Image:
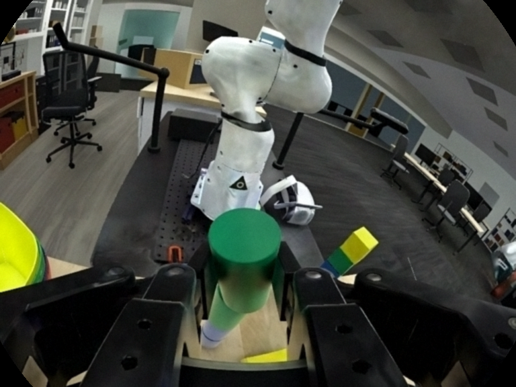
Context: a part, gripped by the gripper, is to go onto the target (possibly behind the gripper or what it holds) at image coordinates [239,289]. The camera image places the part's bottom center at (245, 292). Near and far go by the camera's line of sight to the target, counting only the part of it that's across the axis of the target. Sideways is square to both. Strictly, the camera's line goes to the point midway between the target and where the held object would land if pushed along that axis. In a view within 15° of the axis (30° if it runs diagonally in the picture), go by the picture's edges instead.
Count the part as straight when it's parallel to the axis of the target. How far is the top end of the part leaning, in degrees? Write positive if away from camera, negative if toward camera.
-9°

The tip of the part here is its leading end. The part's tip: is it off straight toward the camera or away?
Away, by 9°.

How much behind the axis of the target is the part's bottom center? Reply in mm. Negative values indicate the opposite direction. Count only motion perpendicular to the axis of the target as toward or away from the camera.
-3

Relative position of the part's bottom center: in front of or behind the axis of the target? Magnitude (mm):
3 mm in front

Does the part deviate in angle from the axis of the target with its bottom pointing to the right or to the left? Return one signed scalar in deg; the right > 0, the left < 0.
13

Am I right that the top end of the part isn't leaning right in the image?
Yes
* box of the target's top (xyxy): [218, 271, 260, 309]
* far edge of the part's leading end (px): (255, 274)
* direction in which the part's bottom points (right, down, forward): [-0.04, 0.78, 0.62]
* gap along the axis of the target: 6 mm
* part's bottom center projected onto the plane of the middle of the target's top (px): (242, 296)
